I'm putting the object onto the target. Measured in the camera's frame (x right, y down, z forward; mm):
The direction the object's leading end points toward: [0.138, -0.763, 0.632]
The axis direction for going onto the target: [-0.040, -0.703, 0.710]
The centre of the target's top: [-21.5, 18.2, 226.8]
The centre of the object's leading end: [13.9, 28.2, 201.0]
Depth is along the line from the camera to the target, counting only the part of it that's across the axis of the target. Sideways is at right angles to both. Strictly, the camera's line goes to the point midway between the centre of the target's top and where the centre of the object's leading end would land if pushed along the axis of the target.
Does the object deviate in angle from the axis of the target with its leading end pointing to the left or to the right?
Right
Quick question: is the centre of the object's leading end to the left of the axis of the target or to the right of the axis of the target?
Right
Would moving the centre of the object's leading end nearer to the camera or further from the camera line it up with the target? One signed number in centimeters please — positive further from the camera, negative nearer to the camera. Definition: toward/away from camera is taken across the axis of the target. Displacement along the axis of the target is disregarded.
1.07
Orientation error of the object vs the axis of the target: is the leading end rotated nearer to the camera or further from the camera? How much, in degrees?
Nearer, 6 degrees
